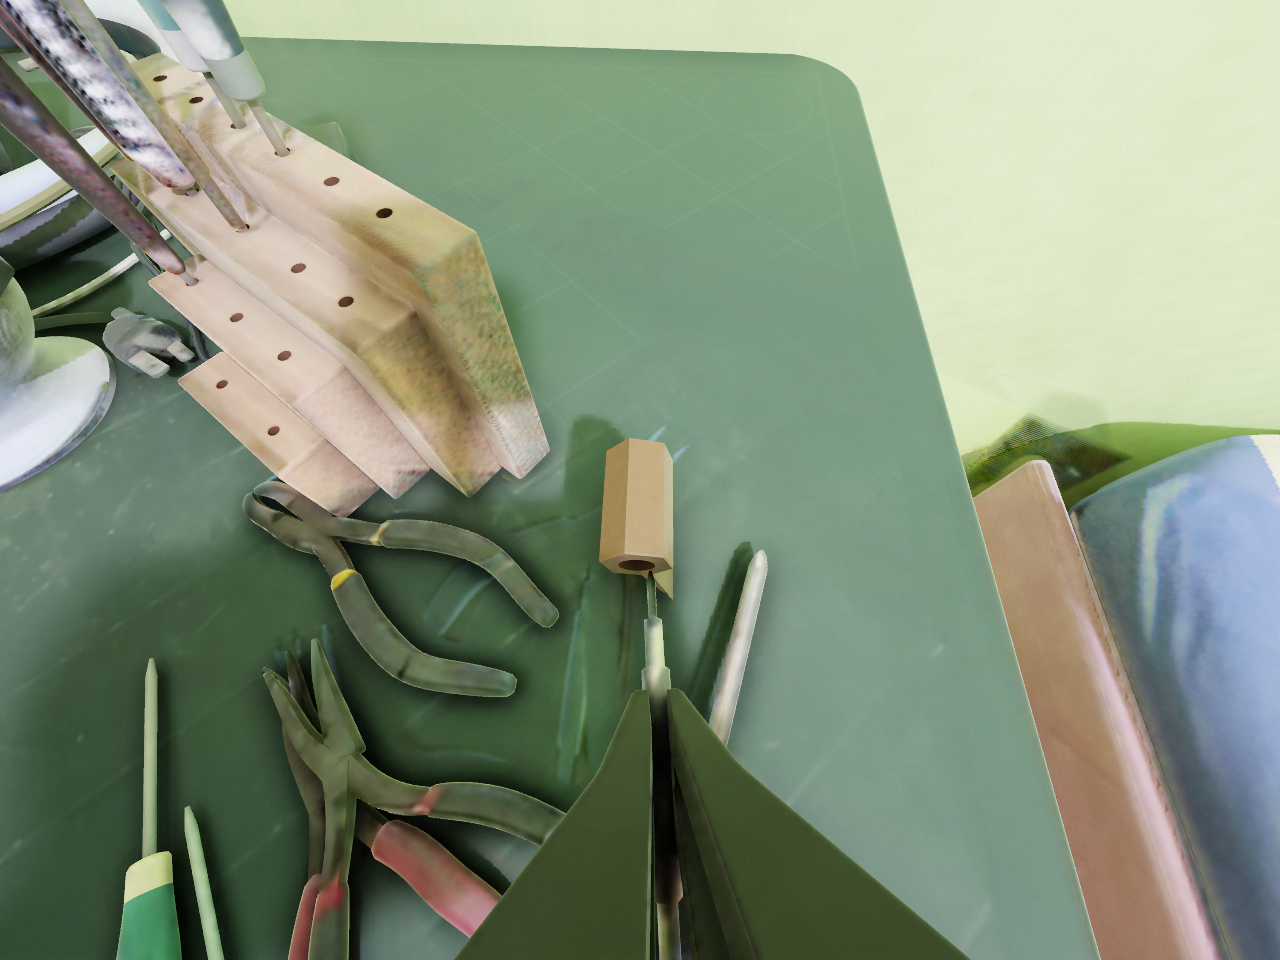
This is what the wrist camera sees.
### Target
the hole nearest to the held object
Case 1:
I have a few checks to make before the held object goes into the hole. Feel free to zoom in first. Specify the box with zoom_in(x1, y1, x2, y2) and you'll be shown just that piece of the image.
zoom_in(550, 520, 720, 690)
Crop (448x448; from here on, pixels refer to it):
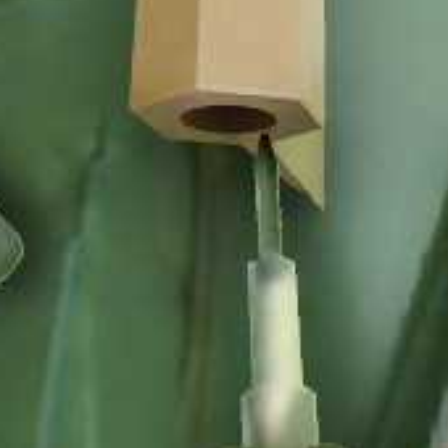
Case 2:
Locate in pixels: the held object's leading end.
(264, 134)
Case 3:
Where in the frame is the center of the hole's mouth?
(228, 119)
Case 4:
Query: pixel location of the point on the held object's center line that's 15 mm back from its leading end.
(272, 297)
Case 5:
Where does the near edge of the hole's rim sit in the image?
(228, 105)
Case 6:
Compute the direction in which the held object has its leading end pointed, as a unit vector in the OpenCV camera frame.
[-0.04, -0.88, 0.48]
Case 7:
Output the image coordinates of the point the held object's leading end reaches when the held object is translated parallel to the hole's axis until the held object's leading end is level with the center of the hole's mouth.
(264, 130)
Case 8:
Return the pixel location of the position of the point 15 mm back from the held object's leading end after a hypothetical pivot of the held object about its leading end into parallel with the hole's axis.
(261, 298)
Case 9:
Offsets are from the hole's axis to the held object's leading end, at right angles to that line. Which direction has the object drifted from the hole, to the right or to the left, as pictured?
It has drifted to the right.
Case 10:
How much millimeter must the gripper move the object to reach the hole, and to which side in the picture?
3.4 mm to the left
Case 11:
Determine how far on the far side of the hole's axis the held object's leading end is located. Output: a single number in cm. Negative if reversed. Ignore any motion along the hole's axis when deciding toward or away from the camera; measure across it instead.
0.31
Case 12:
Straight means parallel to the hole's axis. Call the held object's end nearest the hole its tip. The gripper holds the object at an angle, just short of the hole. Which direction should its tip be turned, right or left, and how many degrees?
Right, 4 degrees
